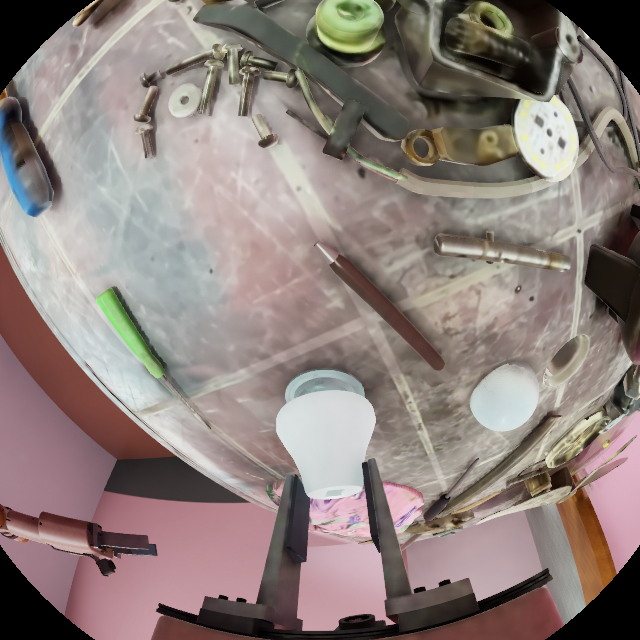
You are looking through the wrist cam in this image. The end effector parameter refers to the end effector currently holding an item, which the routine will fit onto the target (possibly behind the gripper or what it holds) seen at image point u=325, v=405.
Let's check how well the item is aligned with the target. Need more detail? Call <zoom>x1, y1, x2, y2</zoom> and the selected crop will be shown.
<zoom>220, 350, 380, 510</zoom>
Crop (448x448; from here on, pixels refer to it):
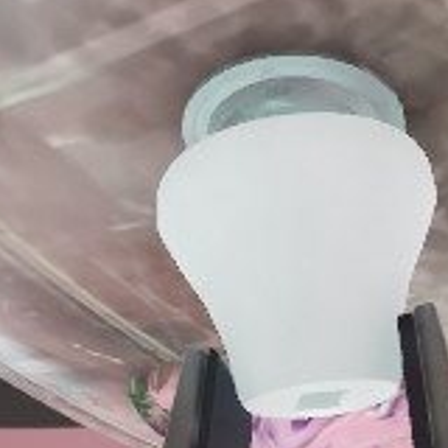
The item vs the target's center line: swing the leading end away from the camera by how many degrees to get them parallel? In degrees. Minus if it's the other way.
7
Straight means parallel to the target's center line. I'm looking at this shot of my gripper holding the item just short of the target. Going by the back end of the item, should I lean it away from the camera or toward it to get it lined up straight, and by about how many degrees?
Toward the camera, 7°
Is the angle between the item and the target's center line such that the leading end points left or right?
left
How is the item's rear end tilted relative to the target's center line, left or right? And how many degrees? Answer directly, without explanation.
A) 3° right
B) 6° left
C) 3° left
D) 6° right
D
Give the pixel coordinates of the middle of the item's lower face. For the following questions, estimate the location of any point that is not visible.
(294, 189)
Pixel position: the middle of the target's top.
(294, 154)
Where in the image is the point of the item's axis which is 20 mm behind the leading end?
(305, 273)
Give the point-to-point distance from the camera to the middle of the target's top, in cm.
17.0 cm
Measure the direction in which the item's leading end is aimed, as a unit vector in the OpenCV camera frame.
[-0.10, -0.63, 0.77]
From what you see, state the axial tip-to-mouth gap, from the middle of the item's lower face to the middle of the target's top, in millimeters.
9.9
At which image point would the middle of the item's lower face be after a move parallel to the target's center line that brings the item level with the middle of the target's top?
(294, 154)
